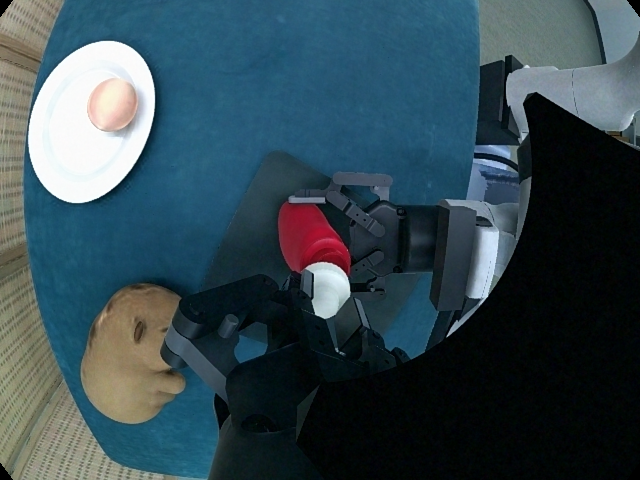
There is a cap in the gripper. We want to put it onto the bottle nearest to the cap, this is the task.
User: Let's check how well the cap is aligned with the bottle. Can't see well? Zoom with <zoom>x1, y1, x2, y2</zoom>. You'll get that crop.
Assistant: <zoom>250, 210, 360, 320</zoom>
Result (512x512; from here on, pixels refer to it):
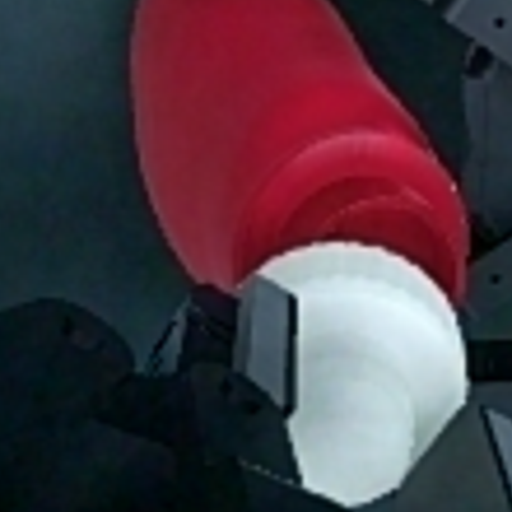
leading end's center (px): (337, 357)
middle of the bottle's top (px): (380, 285)
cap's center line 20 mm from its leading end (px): (340, 419)
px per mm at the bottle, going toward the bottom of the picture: 5.8
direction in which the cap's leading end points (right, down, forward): [-0.01, -0.28, 0.96]
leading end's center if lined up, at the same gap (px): (395, 303)
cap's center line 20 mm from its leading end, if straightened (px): (376, 414)
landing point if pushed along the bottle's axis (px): (324, 338)

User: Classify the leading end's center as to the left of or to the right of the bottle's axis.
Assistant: left

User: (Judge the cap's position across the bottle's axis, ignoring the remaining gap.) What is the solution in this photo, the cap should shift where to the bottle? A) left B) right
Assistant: B

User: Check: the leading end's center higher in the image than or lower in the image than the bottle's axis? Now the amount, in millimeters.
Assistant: 8.1 mm lower

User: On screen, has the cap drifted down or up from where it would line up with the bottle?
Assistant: Down

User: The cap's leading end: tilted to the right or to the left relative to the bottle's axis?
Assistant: right

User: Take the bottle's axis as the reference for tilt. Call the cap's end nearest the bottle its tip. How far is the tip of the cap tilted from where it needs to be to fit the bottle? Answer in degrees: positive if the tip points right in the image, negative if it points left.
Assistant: +14.9°
